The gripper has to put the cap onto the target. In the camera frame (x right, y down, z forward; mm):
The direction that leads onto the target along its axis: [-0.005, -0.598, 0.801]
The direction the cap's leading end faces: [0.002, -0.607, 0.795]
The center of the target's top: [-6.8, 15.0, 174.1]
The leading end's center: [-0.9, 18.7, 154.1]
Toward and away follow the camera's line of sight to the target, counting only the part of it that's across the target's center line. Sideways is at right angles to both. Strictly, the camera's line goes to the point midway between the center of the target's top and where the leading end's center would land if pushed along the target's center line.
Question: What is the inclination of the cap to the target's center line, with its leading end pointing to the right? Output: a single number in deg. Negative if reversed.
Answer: 0

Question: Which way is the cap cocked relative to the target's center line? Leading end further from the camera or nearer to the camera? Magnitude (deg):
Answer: 1° nearer

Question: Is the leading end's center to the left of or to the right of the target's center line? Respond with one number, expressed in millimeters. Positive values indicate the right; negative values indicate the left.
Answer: 6

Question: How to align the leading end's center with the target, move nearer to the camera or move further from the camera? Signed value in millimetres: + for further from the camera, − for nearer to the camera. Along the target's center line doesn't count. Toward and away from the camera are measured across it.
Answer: 9
